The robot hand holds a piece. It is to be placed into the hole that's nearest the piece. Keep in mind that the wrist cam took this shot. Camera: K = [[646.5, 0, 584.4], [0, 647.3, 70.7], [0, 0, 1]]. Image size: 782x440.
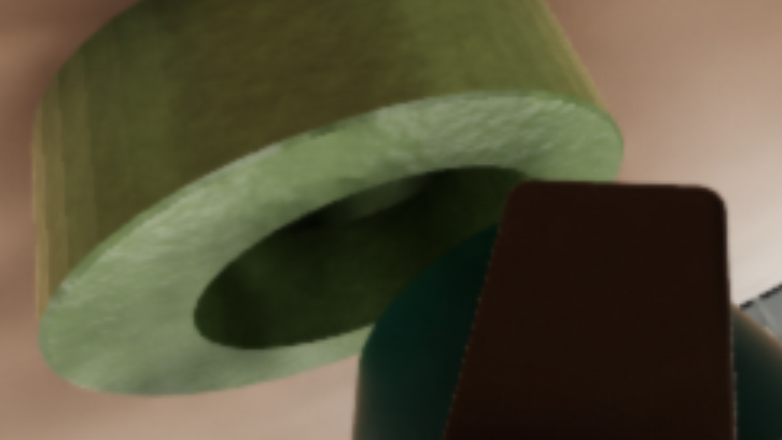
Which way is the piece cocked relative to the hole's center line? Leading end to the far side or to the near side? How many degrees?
Far side, 10°

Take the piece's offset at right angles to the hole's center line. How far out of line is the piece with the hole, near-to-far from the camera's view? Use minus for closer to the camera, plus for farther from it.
-5.7 mm

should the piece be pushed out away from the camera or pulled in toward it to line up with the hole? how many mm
pushed out away from the camera, 5.7 mm

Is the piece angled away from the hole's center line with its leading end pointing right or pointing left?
Left

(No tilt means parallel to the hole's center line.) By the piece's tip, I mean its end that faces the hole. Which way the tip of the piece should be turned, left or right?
It should be turned to the right.

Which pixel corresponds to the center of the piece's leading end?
[487, 304]

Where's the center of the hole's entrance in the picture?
[388, 263]

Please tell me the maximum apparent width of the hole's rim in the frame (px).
371 px

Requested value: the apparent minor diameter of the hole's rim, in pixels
130 px

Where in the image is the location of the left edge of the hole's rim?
[207, 340]

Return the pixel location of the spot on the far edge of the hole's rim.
[412, 309]

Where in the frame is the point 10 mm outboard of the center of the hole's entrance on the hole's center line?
[405, 316]

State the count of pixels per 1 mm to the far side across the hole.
2.1

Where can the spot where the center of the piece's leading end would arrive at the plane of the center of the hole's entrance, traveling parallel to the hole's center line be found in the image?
[455, 222]
